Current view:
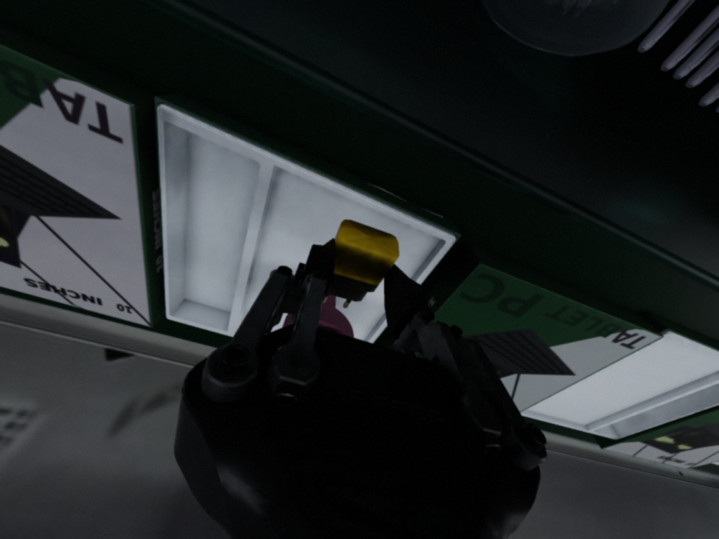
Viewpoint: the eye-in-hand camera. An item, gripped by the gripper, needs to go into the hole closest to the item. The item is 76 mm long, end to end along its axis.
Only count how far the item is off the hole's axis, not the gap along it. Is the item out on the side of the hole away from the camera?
Yes
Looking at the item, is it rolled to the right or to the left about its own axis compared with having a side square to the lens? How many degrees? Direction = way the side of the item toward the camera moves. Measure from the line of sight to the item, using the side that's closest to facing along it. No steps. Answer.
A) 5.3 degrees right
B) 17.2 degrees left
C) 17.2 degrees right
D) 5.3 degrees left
C
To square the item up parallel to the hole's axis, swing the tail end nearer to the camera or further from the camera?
Further
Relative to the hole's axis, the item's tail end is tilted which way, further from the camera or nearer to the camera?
Nearer
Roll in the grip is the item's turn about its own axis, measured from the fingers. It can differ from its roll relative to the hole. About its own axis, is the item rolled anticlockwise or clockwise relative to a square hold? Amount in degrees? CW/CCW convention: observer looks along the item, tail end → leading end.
Anticlockwise, 3.1 degrees
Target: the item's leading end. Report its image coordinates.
(333, 304)
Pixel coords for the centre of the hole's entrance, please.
(320, 329)
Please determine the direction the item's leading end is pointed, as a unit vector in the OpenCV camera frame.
[-0.36, 0.62, 0.69]
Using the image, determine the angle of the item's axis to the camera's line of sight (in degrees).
36.5 degrees
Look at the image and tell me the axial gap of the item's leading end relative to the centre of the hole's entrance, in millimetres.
30.5 mm
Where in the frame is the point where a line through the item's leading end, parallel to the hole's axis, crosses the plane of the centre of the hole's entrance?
(322, 326)
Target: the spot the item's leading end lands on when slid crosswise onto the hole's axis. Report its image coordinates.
(332, 306)
